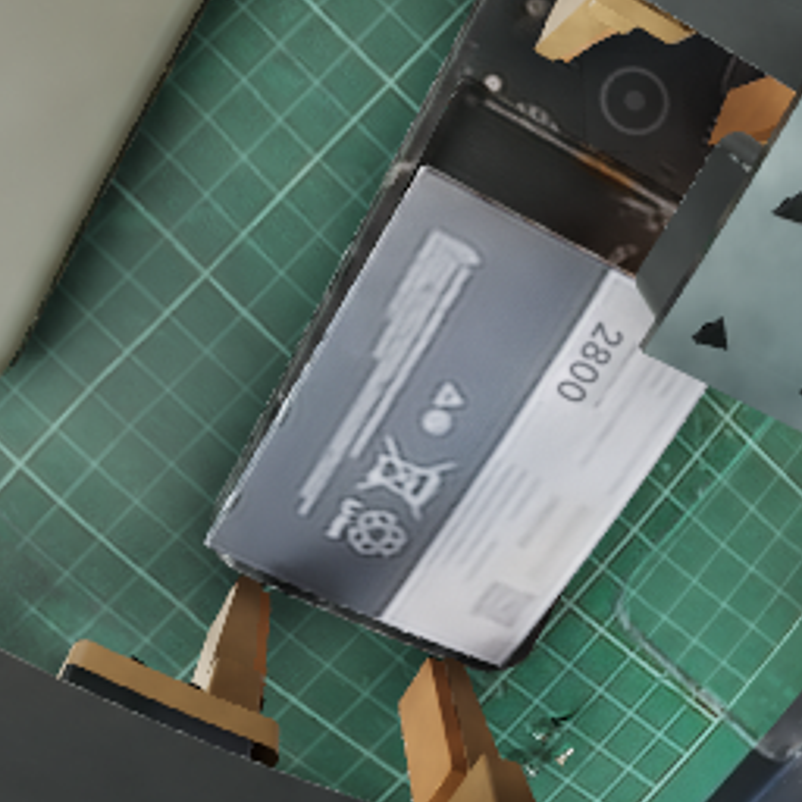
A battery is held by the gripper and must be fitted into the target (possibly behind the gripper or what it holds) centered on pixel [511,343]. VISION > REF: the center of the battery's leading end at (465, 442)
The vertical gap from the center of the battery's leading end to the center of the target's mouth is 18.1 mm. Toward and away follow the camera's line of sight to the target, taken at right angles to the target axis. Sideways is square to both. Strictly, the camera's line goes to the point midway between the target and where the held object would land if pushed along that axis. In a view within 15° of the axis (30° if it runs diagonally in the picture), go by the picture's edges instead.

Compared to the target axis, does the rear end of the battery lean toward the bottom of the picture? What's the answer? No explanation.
Yes
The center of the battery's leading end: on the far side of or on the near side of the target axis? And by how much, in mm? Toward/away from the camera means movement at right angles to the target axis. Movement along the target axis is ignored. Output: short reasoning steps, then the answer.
Leading end at (465, 442), target at (511, 343)
Gap along the axis ≈ 18.1 mm
Pushed straight in, it lands at (440, 423)
Its miss has a component of 26.3 px to the near side
Scale that way ≈ 5.19 px/mm
Offset = 26.3 / 5.19 = 5.1 mm
Answer: 5.1 mm to the near side
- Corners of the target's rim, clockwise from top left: (463, 71), (731, 224), (553, 595), (260, 466)
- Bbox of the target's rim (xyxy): [260, 71, 731, 595]
